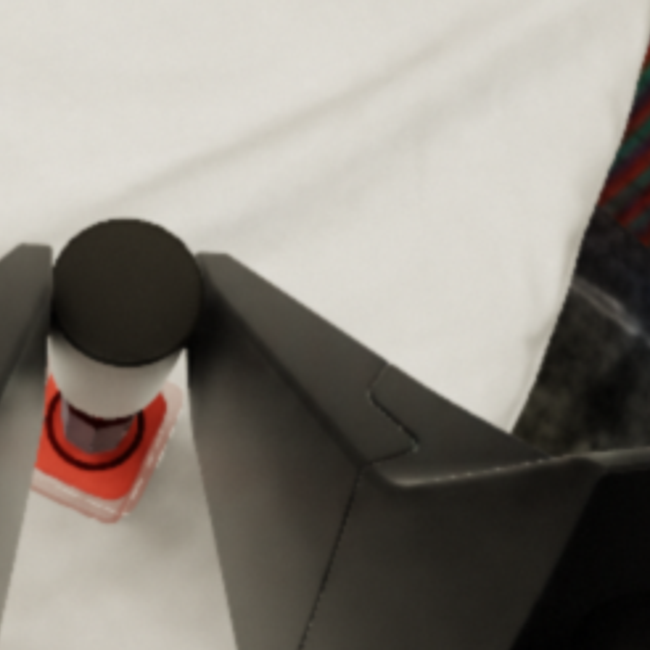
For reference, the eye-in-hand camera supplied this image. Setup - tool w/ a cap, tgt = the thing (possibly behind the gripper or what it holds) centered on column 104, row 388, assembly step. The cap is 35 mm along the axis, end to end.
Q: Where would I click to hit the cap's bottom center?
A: (109, 360)
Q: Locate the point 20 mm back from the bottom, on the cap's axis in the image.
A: (118, 324)
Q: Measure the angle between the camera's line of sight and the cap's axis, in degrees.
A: 13°
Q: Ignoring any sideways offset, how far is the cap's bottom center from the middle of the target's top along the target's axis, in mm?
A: Unclear when looking along the axis: about 5 to 20 mm. A side view would settle it.
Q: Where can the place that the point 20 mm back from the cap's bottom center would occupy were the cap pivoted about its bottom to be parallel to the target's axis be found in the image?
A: (119, 323)
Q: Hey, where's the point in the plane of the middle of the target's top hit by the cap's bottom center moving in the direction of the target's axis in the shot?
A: (106, 373)
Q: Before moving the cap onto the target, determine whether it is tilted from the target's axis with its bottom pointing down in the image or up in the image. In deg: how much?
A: 0°
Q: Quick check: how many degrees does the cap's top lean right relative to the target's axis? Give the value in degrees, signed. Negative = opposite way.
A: 0
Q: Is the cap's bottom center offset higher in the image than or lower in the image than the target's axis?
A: higher
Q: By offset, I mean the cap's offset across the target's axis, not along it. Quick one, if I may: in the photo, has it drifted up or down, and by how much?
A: Up, 2 mm
